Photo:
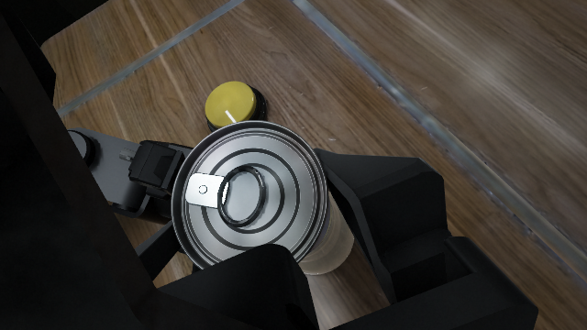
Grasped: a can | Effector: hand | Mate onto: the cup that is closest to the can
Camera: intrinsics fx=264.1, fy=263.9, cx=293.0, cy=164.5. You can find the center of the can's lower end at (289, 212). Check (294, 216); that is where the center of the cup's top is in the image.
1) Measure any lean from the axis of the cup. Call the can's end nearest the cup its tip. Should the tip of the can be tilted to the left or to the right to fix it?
The tip should be tilted to the right.

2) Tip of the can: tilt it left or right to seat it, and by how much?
Right by 3°

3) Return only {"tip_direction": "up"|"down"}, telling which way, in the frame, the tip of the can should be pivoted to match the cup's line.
{"tip_direction": "down"}

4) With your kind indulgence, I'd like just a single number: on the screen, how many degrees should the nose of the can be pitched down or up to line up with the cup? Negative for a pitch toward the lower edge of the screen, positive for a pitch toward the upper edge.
-6°

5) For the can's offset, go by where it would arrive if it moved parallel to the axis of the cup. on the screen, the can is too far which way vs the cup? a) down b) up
b

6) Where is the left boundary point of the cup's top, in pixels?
(258, 217)

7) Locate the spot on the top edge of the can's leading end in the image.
(289, 172)

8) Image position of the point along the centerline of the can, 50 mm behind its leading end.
(275, 207)

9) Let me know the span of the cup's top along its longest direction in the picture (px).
76 px

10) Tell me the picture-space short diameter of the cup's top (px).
72 px

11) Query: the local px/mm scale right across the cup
1.2

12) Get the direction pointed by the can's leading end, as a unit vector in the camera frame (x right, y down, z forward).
[0.16, 0.24, 0.96]

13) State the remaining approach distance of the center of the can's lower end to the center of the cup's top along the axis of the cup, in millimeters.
Can't tell exactly from nearly end-on: probably 0 to 10 mm. A side view would settle it.

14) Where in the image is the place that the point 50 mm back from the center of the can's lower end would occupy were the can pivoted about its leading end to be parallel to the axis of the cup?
(271, 198)

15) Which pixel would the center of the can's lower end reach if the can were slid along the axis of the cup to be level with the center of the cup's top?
(291, 214)
